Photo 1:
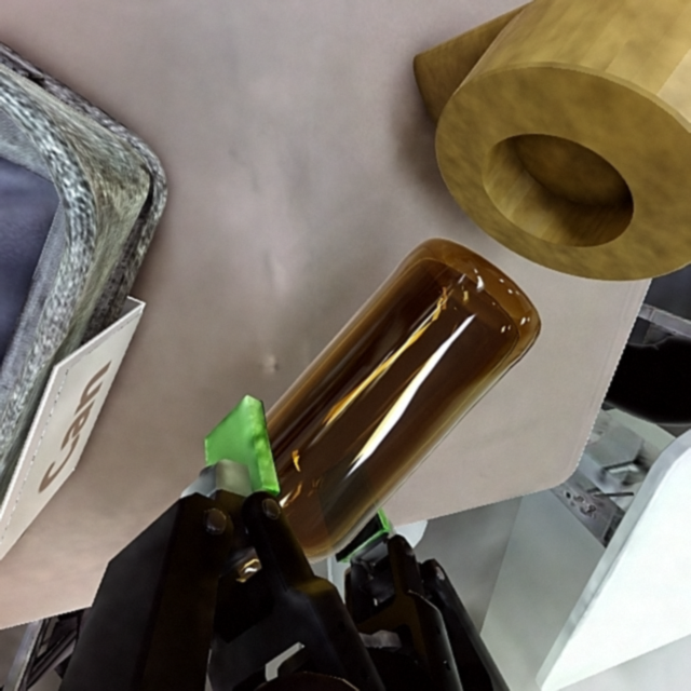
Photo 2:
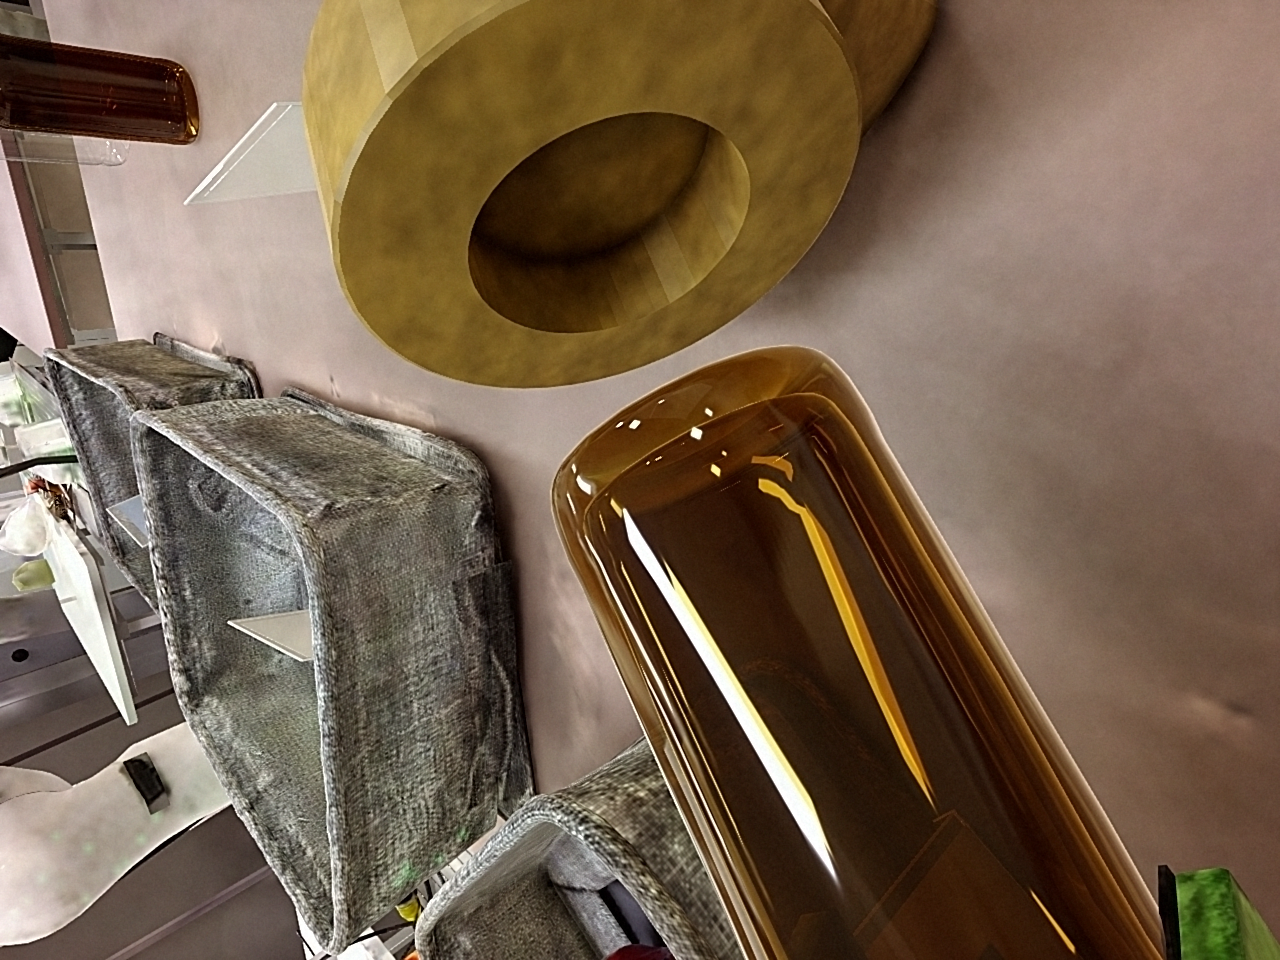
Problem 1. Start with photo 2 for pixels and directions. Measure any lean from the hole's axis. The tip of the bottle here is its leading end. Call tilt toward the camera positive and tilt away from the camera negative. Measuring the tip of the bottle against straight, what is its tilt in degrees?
+7°

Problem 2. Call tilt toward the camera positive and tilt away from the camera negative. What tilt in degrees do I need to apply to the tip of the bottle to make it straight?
-7°

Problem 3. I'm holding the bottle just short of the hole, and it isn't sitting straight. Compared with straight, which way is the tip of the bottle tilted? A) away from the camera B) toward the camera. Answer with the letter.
B

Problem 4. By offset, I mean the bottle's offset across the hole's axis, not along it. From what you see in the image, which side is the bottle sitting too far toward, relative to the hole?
The left

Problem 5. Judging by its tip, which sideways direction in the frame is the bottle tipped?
Left
